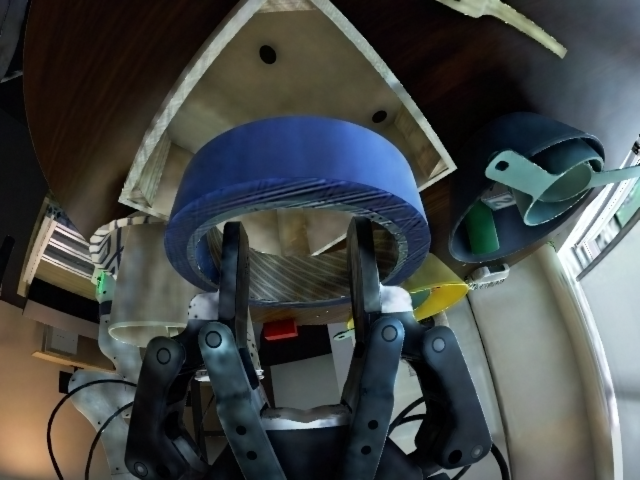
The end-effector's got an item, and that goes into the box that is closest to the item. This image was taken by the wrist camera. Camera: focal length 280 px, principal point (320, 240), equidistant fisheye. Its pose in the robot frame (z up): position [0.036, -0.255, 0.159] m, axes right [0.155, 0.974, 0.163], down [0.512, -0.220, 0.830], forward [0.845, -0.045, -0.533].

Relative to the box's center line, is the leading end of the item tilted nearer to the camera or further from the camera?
nearer
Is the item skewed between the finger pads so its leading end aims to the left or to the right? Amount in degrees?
1.2 degrees right
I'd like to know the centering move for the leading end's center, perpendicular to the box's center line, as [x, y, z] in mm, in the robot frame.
[2.1, -0.6, 0.0]
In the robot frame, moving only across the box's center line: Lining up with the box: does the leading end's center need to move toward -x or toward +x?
+x
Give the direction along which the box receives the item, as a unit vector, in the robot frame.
[0.00, 0.00, -1.00]
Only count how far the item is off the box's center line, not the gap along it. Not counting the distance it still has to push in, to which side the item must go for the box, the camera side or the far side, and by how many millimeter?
To the far side, 2 mm.
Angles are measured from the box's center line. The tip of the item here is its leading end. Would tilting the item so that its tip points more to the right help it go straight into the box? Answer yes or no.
no
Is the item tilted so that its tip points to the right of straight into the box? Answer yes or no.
yes
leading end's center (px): (297, 214)
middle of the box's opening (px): (291, 176)
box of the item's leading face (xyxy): [180, 115, 413, 265]
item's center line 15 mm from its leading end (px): (297, 245)
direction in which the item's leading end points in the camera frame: [-0.05, -0.86, 0.51]
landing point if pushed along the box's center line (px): (291, 172)
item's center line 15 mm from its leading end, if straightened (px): (302, 244)
